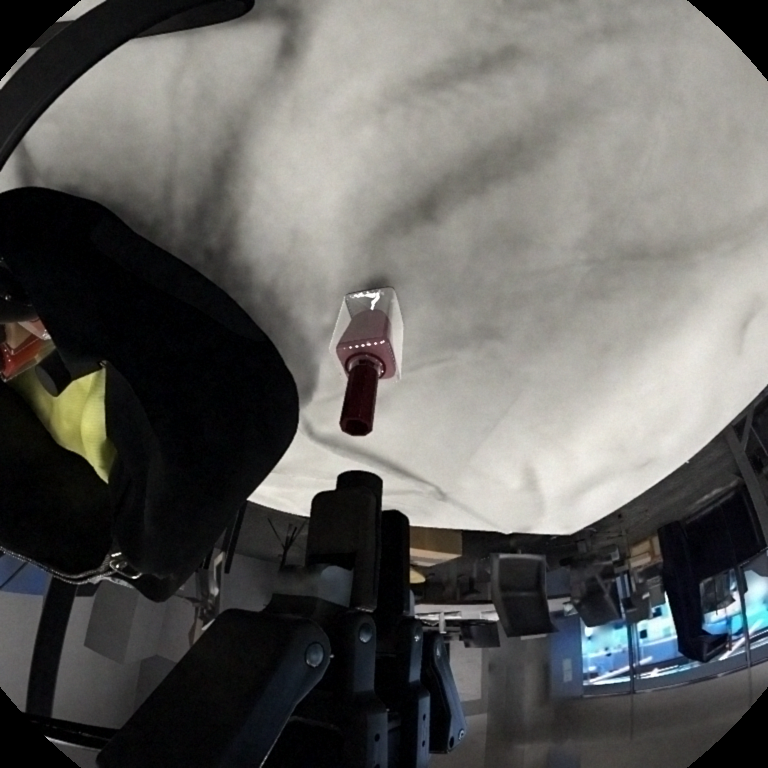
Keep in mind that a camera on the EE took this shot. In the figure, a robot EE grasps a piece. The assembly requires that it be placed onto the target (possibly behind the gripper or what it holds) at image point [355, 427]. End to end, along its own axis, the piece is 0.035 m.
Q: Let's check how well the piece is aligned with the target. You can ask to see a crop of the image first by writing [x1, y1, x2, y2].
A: [310, 410, 420, 520]
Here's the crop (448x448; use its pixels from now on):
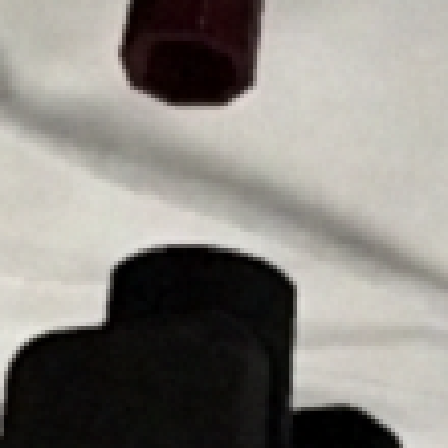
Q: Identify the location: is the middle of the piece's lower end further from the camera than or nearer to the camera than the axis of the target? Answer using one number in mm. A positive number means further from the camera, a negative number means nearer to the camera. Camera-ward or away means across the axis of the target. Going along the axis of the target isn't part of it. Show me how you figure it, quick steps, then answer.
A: Leading end at (203, 286), target at (186, 70)
Gap along the axis ≈ 17.6 mm
Pushed straight on, it lands at (224, 123)
Its miss has a component of 46.9 px further from the camera
Scale that way ≈ 5.96 px/mm
Offset = 46.9 / 5.96 = 7.9 mm
Answer: 7.9
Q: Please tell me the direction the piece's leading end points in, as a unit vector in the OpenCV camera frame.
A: [0.04, -0.74, 0.67]
